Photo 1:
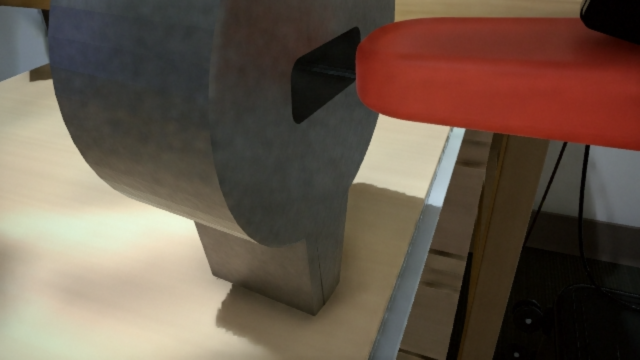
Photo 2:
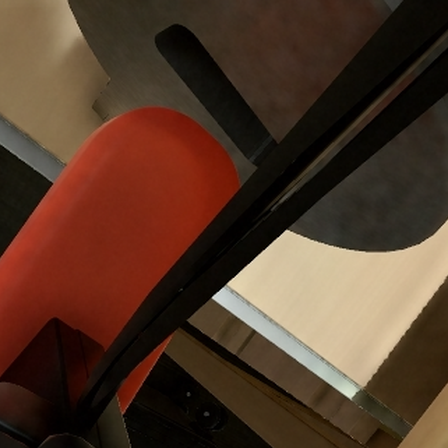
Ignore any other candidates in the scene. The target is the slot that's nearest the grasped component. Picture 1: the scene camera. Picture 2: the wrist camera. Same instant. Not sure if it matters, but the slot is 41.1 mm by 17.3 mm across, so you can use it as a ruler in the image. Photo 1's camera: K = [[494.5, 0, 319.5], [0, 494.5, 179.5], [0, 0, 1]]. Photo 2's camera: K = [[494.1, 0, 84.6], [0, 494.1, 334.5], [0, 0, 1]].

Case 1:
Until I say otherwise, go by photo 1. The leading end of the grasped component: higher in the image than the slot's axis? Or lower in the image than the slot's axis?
Higher
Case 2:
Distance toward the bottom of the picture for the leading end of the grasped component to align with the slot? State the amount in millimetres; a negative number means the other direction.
3.8
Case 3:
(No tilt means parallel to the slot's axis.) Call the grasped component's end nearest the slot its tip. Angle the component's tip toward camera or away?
away
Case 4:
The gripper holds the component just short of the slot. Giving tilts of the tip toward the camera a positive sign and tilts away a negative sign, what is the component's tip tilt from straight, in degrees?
+5°
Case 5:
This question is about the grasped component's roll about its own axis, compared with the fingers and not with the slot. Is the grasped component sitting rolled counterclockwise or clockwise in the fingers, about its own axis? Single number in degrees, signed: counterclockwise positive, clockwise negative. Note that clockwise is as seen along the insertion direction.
1
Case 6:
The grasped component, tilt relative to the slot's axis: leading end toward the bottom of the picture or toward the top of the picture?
Down
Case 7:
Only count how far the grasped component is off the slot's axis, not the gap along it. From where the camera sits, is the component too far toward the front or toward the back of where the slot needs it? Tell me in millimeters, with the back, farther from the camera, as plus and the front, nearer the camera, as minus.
-3.8 mm
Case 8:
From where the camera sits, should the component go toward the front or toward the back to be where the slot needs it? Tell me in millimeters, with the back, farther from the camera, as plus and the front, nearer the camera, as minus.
+3.8 mm
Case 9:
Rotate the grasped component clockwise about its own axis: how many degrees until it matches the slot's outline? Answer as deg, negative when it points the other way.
2
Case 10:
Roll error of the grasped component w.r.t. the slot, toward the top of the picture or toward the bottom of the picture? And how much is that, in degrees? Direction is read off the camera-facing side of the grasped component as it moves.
Down, 2 deg
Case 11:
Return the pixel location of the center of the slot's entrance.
(329,71)
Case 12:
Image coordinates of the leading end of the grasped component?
(362,61)
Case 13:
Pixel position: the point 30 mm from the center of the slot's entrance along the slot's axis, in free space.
(436,90)
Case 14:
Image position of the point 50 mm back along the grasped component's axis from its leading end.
(577,74)
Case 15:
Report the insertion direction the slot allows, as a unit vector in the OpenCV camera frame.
[-0.88, -0.24, 0.40]
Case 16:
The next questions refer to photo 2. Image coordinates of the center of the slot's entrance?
(224,105)
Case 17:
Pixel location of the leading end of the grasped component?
(197,134)
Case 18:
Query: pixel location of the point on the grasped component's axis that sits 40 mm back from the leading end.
(93,290)
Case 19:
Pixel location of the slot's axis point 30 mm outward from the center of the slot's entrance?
(135,209)
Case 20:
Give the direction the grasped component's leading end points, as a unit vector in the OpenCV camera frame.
[0.55, -0.83, -0.07]
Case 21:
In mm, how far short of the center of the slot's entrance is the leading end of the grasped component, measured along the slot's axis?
10.5 mm
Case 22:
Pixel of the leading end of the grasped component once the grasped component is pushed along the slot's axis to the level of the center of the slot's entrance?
(230,95)
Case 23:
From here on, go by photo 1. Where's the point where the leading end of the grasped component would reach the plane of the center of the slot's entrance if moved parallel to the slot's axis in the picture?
(326,56)
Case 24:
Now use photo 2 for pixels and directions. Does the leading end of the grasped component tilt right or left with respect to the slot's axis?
Left
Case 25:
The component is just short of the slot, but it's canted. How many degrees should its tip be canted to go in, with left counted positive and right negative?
-7°
